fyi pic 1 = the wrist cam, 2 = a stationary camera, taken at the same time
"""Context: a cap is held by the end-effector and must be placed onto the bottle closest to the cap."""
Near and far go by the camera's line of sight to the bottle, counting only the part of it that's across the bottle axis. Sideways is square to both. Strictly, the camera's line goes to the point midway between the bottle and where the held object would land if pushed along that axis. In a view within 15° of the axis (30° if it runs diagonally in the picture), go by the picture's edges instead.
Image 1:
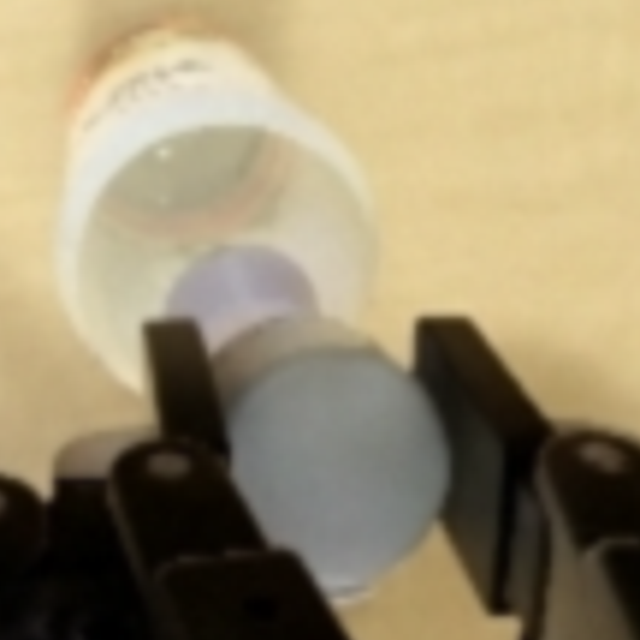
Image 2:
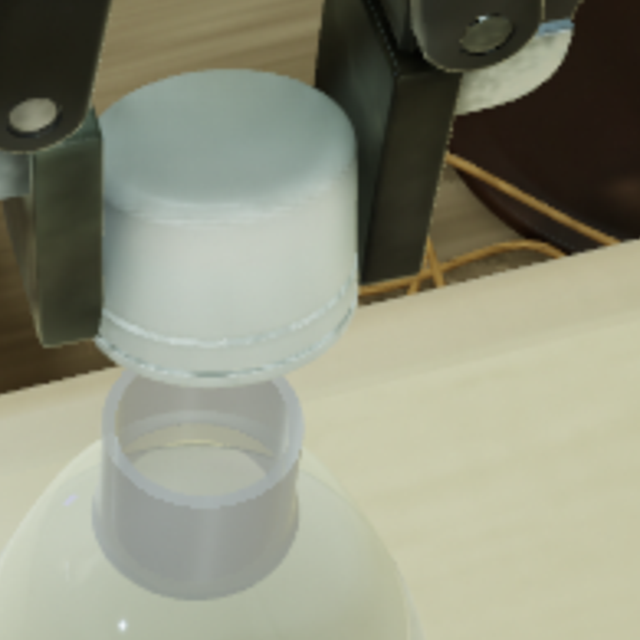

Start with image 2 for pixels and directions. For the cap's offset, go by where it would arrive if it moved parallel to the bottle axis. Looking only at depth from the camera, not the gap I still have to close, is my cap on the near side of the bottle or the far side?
It's on the far side.
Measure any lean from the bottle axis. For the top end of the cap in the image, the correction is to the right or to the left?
right
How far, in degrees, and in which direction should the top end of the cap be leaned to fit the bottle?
4° to the right
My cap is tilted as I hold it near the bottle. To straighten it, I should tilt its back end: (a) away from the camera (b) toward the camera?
b
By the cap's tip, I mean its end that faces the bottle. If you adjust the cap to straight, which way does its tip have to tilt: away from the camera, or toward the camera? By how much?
Away from the camera, 14 degrees
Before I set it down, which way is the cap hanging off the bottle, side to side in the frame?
Right
